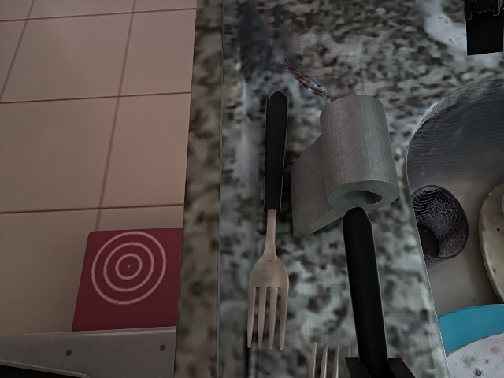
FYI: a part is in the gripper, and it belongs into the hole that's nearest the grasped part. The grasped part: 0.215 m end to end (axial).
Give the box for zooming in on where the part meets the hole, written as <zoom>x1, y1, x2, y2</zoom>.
<zoom>280, 150, 450, 320</zoom>
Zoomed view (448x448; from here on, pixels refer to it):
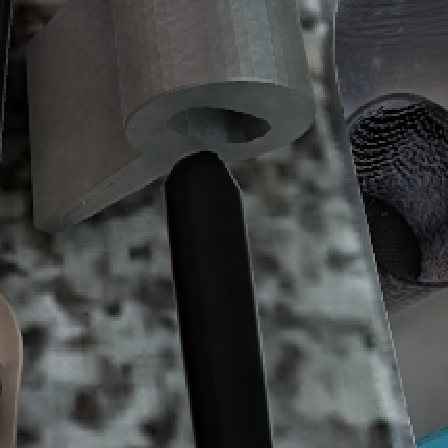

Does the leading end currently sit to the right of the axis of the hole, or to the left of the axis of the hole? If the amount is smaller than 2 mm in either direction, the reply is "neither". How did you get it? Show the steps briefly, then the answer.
Leading end at (198, 159), hole at (218, 125)
Gap along the axis ≈ 7.0 mm
Pushed straight in, it lands at (193, 127)
Its miss has a component of 25.1 px to the left
Scale that way ≈ 5.28 px/mm
Offset = 25.1 / 5.28 = 4.8 mm
=> left
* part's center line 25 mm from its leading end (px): (213, 284)
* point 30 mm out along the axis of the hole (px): (239, 272)
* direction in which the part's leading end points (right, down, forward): [0.00, -0.88, 0.47]
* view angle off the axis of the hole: 64 degrees
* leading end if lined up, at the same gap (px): (223, 157)
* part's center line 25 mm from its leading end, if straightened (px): (214, 284)
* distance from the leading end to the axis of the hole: 4.8 mm
